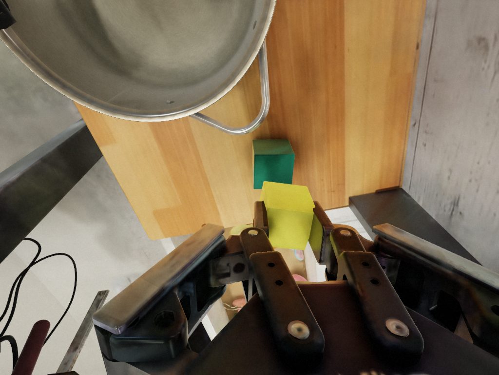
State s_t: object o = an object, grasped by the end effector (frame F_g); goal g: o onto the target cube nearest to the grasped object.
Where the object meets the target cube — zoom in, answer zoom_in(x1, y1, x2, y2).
zoom_in(200, 130, 310, 240)
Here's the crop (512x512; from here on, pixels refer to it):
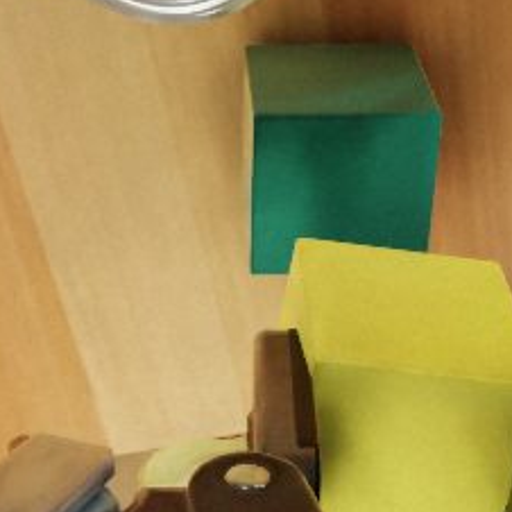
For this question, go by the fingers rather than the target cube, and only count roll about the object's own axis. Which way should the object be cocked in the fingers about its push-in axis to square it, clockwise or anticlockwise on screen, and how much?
anticlockwise, 8°
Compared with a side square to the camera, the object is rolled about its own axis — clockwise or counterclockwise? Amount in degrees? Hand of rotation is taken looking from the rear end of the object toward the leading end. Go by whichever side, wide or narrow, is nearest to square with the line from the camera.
clockwise, 23 degrees
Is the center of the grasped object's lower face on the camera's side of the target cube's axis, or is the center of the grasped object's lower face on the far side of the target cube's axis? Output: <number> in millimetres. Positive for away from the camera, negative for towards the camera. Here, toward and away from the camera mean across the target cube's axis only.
+7.6
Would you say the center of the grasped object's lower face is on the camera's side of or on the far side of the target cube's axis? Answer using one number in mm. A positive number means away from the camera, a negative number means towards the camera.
+7.6
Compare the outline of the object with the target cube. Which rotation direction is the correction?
Counterclockwise
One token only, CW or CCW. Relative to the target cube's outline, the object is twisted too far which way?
CW
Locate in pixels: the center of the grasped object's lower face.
(376, 332)
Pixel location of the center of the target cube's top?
(343, 198)
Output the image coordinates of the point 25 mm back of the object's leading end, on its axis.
(401, 444)
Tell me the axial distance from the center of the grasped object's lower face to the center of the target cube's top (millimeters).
26.7 mm
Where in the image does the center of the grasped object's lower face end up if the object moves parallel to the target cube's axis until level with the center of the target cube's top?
(353, 237)
